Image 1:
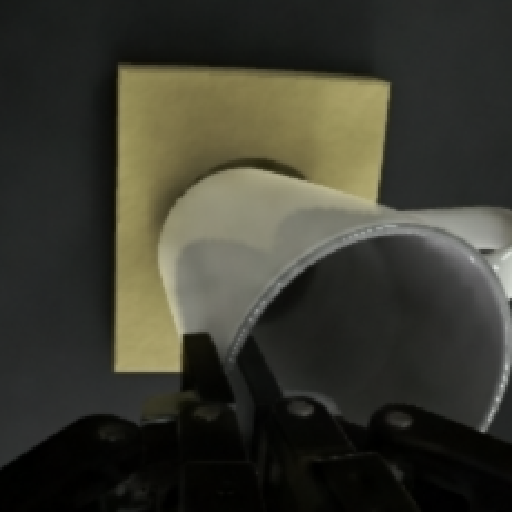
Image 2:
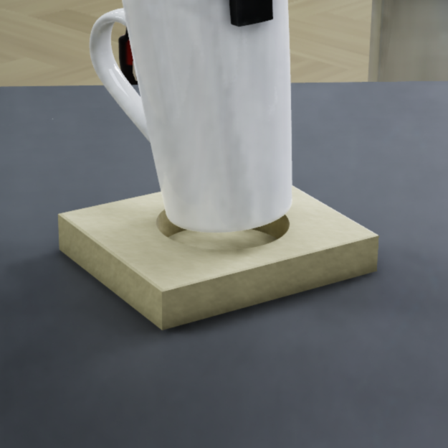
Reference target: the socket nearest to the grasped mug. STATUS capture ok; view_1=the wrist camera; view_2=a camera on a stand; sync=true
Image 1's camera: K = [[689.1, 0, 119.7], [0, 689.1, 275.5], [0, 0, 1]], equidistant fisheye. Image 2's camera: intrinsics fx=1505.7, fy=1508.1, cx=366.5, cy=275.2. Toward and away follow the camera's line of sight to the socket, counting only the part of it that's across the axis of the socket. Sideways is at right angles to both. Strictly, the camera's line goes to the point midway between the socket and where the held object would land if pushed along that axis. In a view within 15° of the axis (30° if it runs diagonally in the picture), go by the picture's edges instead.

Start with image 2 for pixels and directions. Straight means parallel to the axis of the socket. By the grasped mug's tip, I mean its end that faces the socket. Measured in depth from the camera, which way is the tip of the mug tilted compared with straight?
Toward the camera
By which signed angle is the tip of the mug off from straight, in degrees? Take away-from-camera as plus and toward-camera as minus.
-2°
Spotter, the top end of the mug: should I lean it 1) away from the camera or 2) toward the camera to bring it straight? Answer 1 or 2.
2
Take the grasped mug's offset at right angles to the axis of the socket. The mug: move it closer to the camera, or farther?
Farther
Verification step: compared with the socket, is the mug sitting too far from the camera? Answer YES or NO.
NO
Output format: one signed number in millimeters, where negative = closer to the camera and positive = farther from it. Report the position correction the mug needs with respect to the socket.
5
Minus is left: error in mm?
3 mm
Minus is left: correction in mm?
-3 mm
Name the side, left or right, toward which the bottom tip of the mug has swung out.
right
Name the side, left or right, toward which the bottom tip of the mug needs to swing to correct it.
left
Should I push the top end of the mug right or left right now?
Right
